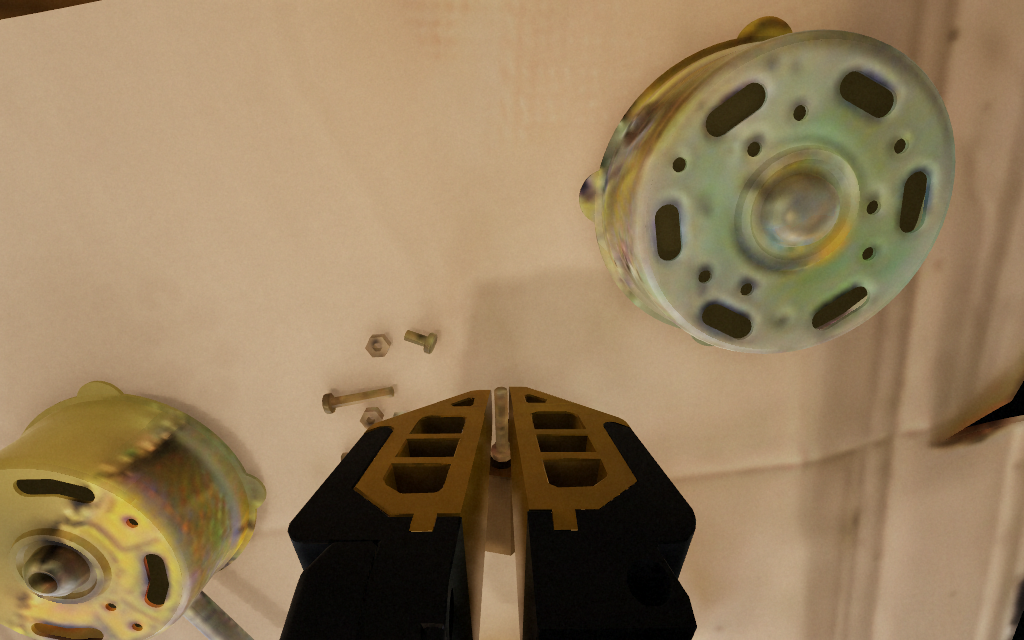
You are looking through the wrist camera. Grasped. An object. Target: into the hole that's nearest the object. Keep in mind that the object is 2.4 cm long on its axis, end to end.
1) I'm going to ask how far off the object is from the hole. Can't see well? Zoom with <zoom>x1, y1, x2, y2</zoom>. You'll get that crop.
<zoom>440, 360, 560, 480</zoom>
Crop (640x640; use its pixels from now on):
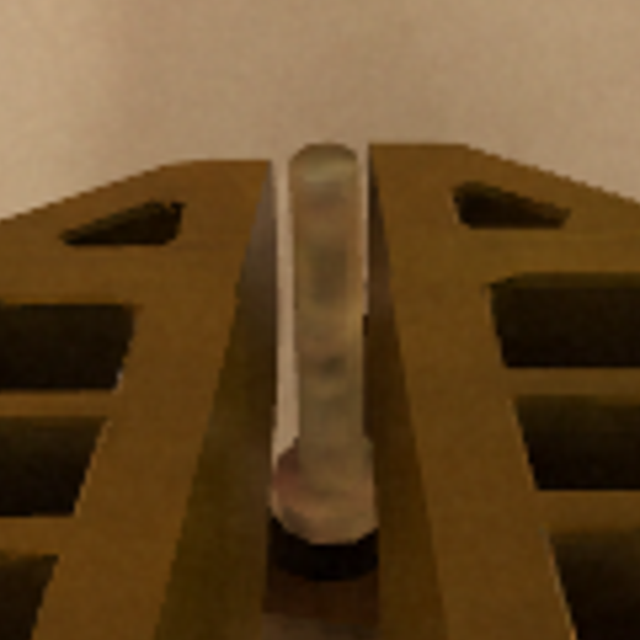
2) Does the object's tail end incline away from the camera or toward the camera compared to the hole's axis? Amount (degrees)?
toward, 7.8°
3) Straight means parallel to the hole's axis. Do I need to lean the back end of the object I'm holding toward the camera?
No.
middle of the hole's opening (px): (331, 539)
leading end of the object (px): (332, 502)
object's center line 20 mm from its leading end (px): (326, 211)
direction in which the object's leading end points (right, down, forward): [0.01, 0.89, 0.45]
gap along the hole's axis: 2.0 mm
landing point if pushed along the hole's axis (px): (332, 532)
